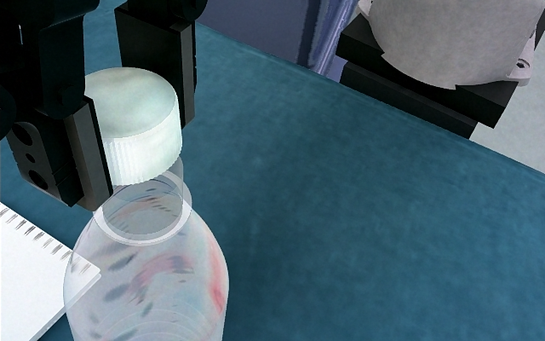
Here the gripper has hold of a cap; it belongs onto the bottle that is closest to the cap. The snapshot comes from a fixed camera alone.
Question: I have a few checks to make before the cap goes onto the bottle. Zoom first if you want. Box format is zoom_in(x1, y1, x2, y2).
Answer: zoom_in(10, 10, 270, 270)
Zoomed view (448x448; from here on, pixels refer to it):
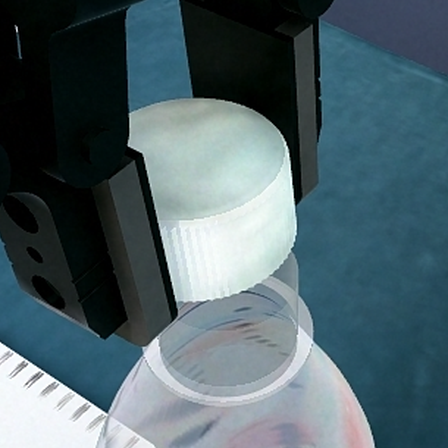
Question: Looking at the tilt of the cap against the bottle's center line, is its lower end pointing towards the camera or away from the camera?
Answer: Towards
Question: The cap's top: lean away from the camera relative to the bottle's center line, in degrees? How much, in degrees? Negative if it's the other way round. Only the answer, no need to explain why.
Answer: +4
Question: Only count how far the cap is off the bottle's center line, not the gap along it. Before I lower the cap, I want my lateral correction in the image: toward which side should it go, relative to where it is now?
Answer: The right.
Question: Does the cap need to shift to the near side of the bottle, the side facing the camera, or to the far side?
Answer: near
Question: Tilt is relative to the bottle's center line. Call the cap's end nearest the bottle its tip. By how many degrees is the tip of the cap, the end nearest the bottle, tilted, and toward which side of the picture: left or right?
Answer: 4° to the right
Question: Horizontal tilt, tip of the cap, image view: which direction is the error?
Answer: Right
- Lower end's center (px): (201, 233)
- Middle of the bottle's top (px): (228, 330)
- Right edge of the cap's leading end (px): (296, 223)
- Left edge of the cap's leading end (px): (102, 244)
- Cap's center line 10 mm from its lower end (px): (193, 190)
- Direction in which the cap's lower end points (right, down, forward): [-0.05, 0.69, 0.72]
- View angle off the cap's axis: 47°
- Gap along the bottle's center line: 24.0 mm
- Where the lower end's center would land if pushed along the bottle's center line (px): (209, 319)
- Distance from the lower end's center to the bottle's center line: 4.5 mm
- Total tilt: 5°
